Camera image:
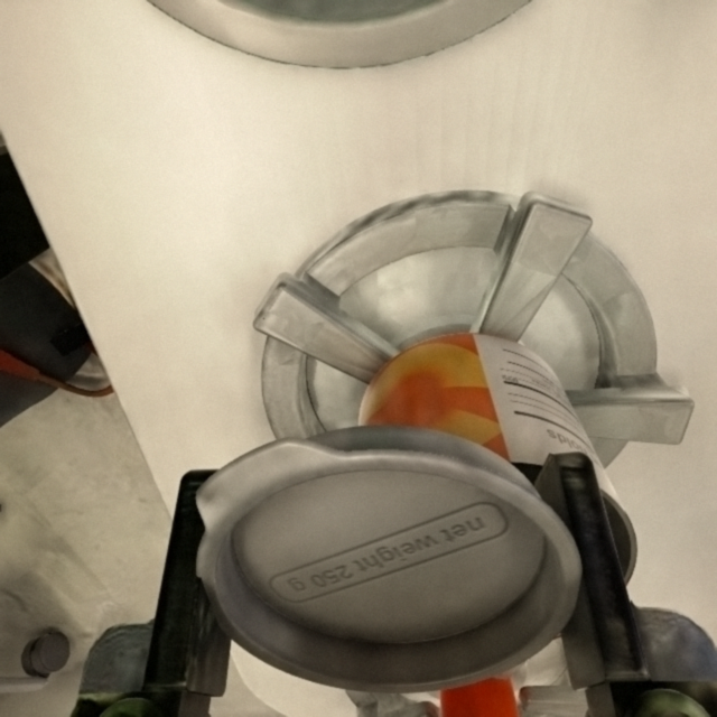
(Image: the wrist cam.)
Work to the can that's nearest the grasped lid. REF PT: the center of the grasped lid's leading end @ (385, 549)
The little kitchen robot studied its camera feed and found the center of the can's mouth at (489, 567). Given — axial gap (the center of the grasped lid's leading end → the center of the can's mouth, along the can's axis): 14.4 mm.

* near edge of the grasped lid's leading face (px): (361, 425)
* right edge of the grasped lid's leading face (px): (551, 538)
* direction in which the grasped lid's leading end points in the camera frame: [0.04, -0.54, 0.84]
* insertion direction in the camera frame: [0.04, -0.51, 0.86]
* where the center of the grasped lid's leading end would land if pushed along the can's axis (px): (385, 494)
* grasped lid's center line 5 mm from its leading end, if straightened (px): (386, 572)
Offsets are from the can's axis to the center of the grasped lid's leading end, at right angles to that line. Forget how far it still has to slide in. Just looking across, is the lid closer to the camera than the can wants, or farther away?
closer
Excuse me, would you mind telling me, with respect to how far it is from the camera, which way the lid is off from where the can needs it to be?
Too near the camera
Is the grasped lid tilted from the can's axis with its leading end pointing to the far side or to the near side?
near side
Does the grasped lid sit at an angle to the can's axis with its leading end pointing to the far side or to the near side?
near side
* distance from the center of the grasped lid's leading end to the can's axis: 33.0 mm
